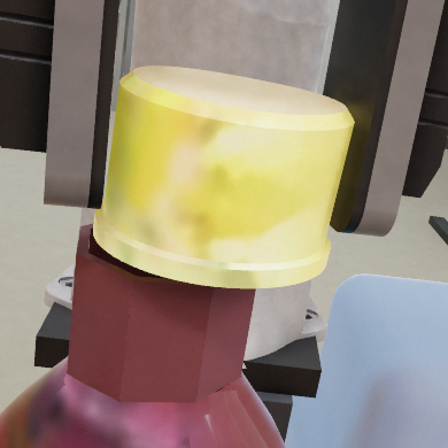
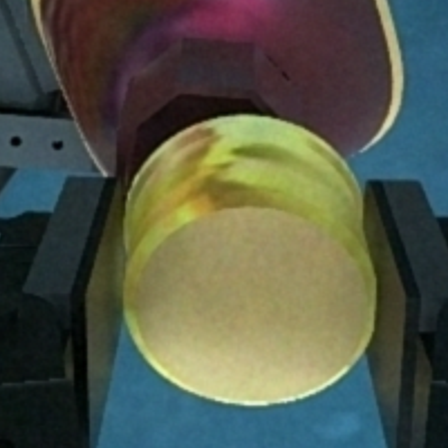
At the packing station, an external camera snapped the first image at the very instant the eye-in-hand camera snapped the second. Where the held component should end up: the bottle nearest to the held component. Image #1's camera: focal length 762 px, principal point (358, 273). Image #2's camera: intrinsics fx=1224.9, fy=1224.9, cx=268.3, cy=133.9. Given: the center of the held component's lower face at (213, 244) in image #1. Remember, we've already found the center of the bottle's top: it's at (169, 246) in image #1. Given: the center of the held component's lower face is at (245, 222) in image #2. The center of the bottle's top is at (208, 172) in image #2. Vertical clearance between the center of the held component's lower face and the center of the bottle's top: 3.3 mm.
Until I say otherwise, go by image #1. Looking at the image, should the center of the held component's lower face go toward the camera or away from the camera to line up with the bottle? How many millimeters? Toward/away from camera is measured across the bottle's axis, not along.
Away, 5.0 mm
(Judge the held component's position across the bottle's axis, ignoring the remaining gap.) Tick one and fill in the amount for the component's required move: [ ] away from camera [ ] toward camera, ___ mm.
Away from camera, 5.0 mm
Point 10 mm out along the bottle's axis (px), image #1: (177, 183)
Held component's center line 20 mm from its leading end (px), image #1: (235, 108)
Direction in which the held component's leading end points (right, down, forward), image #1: [-0.22, 0.91, 0.35]
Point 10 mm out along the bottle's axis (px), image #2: (206, 205)
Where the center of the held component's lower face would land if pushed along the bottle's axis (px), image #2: (245, 211)
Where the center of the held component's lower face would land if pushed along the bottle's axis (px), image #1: (210, 265)
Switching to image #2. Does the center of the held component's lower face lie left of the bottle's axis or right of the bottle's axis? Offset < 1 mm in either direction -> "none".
Right
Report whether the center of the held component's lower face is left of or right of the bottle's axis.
Right
